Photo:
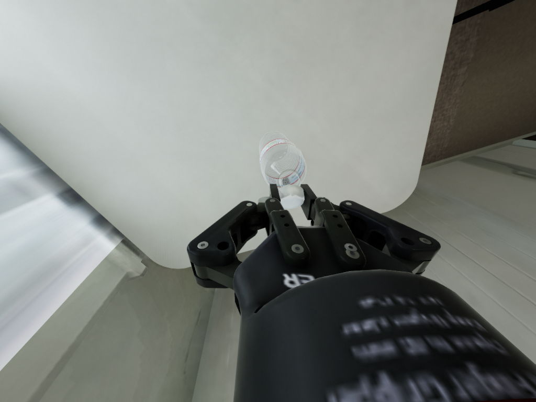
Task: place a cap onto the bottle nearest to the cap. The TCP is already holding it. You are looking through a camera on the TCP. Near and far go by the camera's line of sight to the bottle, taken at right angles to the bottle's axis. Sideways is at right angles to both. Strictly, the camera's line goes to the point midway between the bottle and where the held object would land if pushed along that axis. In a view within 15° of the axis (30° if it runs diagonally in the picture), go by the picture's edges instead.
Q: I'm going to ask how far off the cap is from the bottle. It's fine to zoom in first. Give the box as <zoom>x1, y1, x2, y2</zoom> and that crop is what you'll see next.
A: <zoom>240, 140, 340, 240</zoom>
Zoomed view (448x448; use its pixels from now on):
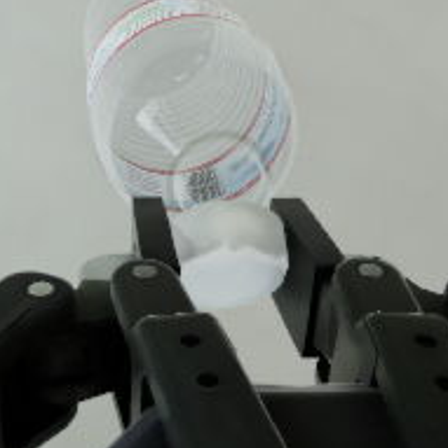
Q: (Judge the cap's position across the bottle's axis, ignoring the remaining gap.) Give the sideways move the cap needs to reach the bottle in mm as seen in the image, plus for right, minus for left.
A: +5 mm
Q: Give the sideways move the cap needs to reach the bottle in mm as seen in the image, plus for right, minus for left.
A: +5 mm
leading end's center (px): (220, 237)
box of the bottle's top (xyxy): [182, 156, 271, 238]
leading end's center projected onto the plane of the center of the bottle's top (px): (207, 204)
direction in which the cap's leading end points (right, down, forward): [-0.04, -0.84, 0.53]
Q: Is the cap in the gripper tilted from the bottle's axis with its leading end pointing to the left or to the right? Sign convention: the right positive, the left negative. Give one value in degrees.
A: +12
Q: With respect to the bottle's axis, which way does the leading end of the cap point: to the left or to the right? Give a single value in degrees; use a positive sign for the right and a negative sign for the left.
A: +12
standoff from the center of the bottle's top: 17 mm
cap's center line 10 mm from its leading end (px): (225, 274)
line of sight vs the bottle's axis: 28°
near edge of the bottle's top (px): (210, 160)
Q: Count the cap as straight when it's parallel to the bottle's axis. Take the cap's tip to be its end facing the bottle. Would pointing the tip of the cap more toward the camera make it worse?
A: Yes
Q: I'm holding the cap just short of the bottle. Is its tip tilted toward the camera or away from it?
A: Toward the camera.
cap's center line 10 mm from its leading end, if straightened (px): (229, 259)
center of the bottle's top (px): (226, 198)
